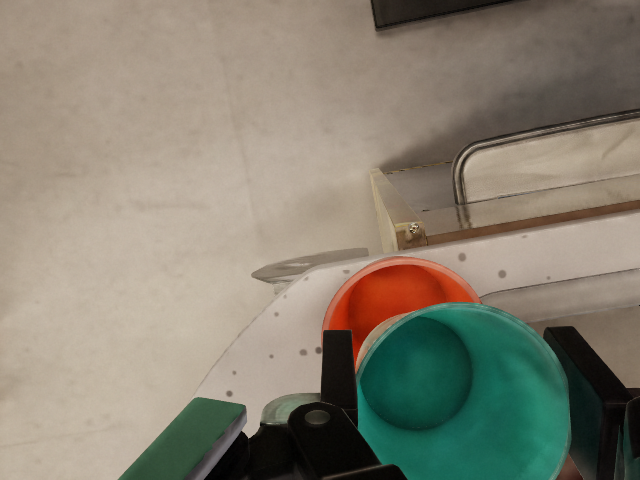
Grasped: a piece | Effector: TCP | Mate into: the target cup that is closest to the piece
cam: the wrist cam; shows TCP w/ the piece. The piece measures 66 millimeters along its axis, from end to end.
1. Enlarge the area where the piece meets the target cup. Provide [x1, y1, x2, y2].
[210, 150, 540, 480]
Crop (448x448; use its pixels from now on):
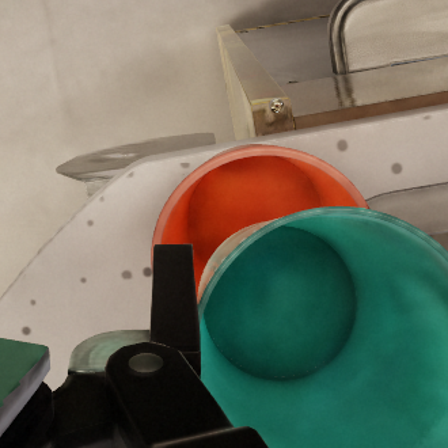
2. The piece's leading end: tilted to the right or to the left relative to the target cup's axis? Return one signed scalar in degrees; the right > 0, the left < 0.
-7
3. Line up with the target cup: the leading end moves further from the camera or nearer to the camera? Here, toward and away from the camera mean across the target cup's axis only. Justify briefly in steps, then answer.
Leading end at (277, 301), target cup at (265, 259)
Gap along the axis ≈ 24.4 mm
Pushed straight in, it lands at (269, 268)
Its miss has a component of 9.6 px further from the camera
Scale that way ≈ 3.8 px/mm
Offset = 9.6 / 3.8 = 2.5 mm
Answer: nearer
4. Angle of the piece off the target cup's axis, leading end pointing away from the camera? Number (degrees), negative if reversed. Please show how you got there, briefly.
Leading end at (277, 301)
50 mm back along its center line: (321, 340)
If it were straight, that would be at (302, 398)
The difference has a component of 49.4 px nearer to the camera
At about 5.42 px/mm, that's 49.4 / 5.42 = 9.1 mm
Its tail end leans asin(9.1 / 50) = 10° that way, so its leading end points further from the camera
Answer: +10
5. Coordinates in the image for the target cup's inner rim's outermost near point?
(239, 158)
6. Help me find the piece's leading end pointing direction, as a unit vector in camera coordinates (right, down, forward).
[-0.02, 0.05, 1.00]
